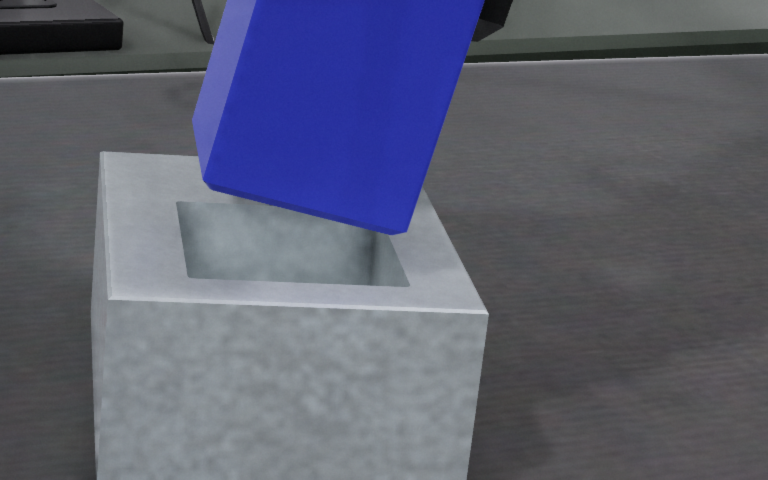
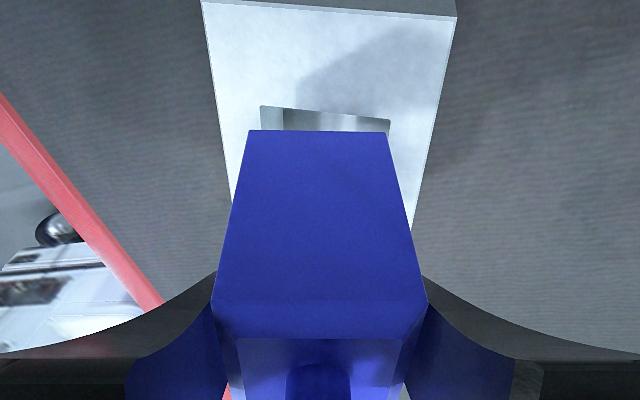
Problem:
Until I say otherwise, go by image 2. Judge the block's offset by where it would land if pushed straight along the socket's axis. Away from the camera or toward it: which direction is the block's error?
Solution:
Toward the camera.
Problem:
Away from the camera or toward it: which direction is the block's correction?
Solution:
Away from the camera.
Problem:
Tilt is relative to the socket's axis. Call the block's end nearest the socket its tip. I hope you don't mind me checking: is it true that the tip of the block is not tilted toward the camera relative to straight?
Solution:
Yes
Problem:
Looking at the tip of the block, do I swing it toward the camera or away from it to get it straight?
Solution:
Toward
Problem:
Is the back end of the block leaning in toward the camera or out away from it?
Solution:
toward
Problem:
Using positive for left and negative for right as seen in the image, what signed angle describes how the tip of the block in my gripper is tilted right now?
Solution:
11.3°
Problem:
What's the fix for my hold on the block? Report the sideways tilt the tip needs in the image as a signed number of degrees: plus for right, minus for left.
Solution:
11.3°
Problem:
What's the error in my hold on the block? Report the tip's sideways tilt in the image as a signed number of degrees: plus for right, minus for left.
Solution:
-11.3°
